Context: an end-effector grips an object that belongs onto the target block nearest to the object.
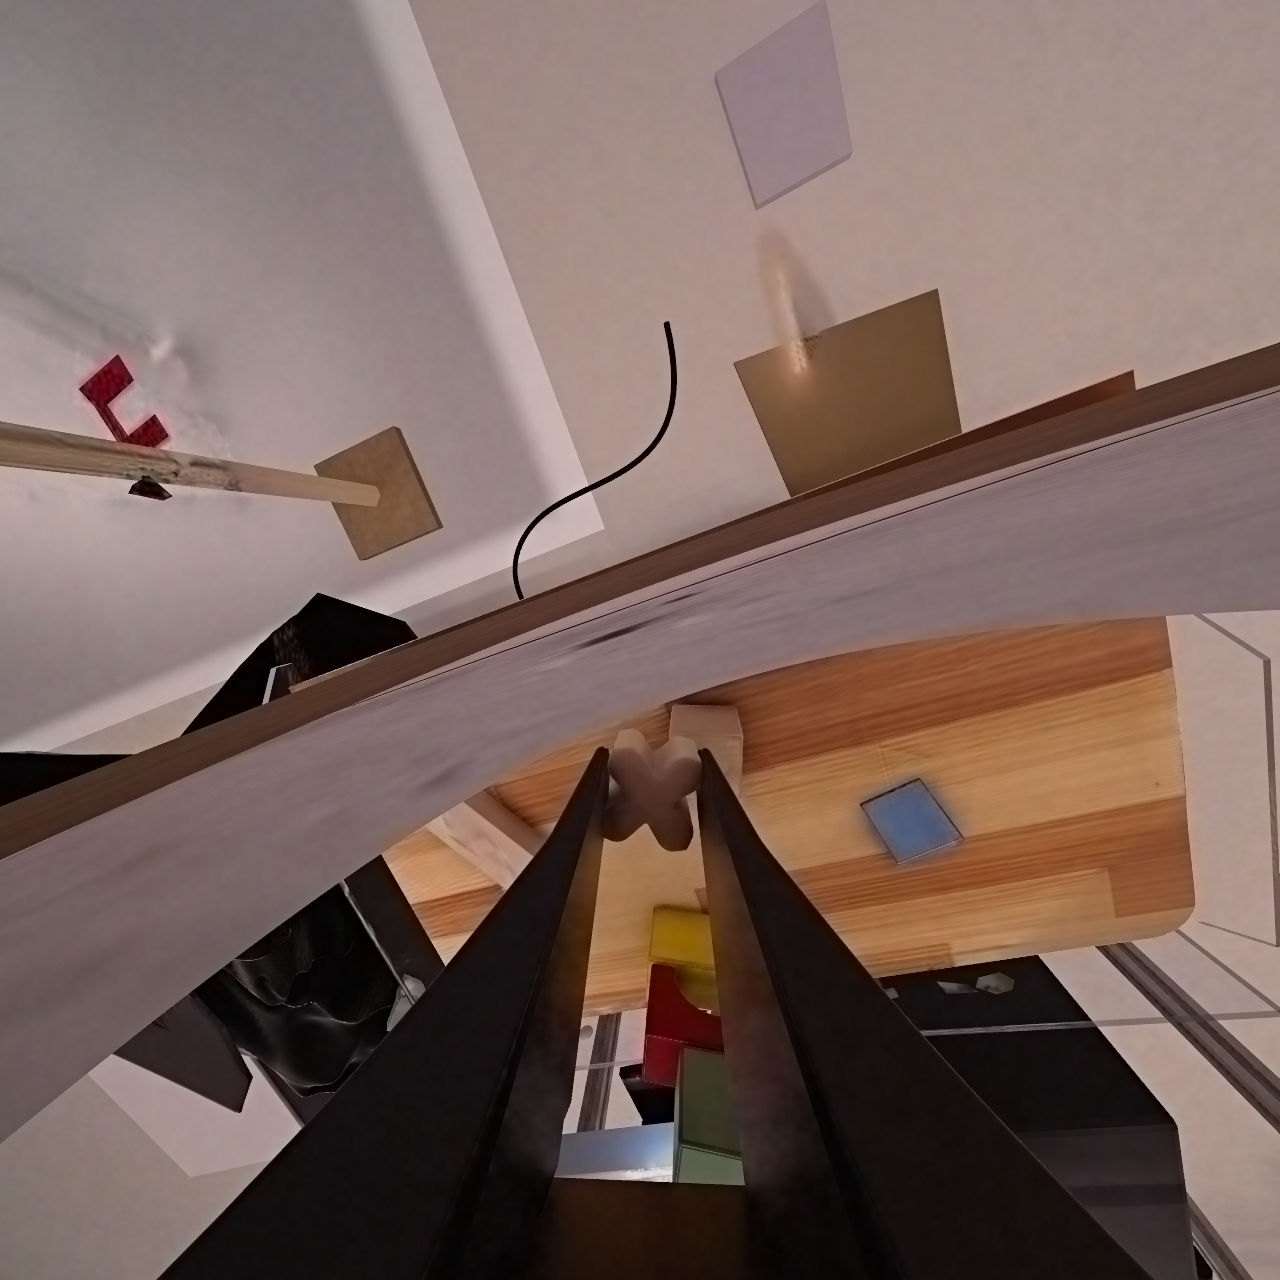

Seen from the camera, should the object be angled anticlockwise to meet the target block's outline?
Yes

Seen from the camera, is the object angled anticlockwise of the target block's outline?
No

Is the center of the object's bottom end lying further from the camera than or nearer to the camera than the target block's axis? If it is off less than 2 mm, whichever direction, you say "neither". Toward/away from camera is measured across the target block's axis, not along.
nearer

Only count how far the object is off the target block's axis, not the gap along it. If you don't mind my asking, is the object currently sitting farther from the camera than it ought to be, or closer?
closer

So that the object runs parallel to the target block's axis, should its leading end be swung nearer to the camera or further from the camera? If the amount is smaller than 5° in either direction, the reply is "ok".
nearer

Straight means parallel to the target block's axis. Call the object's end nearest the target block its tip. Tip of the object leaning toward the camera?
No

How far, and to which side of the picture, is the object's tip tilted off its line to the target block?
4.6° to the left

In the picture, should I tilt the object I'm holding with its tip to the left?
No

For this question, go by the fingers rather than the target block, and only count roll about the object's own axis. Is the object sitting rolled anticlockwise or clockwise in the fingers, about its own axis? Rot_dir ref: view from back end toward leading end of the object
clockwise
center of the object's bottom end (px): (651, 771)
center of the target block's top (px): (705, 767)
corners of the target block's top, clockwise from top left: (668, 732), (743, 735), (741, 801), (669, 798)
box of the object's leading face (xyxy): [605, 725, 696, 816]
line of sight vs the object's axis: 17.4°
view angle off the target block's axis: 31.7°
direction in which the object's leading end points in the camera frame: [0.04, 0.01, 1.00]
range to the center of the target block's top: 17.6 cm

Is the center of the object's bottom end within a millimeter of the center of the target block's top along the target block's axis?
no
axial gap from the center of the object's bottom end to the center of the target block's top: 35.1 mm
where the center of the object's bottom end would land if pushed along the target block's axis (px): (659, 722)
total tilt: 15.8°
